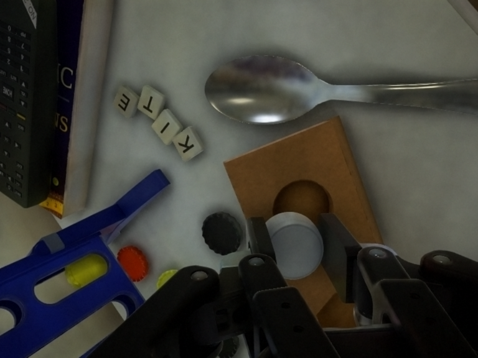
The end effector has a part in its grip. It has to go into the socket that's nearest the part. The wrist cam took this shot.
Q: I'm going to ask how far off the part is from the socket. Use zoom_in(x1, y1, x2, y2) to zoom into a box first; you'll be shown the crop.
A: zoom_in(160, 90, 360, 290)
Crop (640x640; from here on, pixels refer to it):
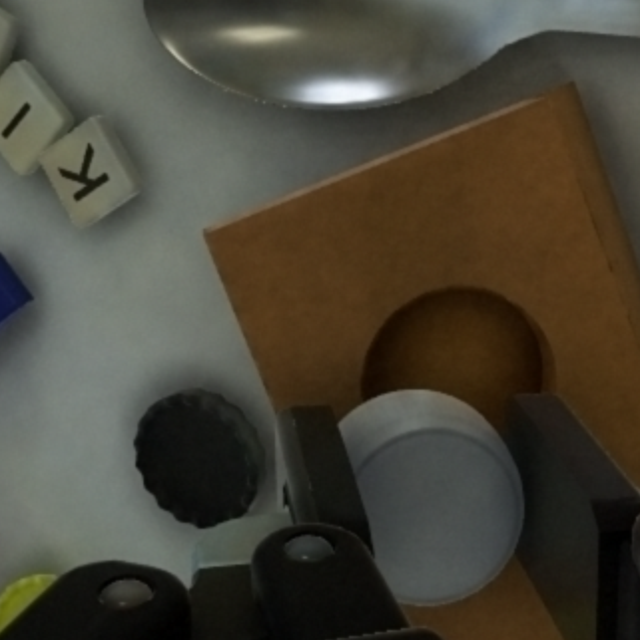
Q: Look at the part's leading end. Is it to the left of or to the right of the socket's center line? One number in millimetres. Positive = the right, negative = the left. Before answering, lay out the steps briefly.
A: Leading end at (411, 485), socket at (459, 383)
Gap along the axis ≈ 15.6 mm
Pushed straight in, it lands at (394, 458)
Its miss has a component of 64.0 px to the left
Scale that way ≈ 6.48 px/mm
Offset = 64.0 / 6.48 = 9.9 mm
Answer: -9.9
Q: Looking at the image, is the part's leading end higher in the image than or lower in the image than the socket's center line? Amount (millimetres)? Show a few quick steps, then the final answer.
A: Leading end at (411, 485), socket at (459, 383)
Gap along the axis ≈ 15.6 mm
Pushed straight in, it lands at (394, 458)
Its miss has a component of 73.9 px toward the bottom of the picture
Scale that way ≈ 6.39 px/mm
Offset = 73.9 / 6.39 = 11.6 mm
Answer: 11.6 mm lower
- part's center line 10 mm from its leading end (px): (426, 509)
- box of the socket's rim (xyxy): [361, 286, 556, 479]
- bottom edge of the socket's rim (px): (457, 479)
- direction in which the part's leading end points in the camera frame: [-0.07, -0.16, 0.98]
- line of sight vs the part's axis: 22°
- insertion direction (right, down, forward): [-0.04, -0.11, 0.99]
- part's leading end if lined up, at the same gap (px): (482, 404)
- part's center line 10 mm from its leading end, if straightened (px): (423, 505)
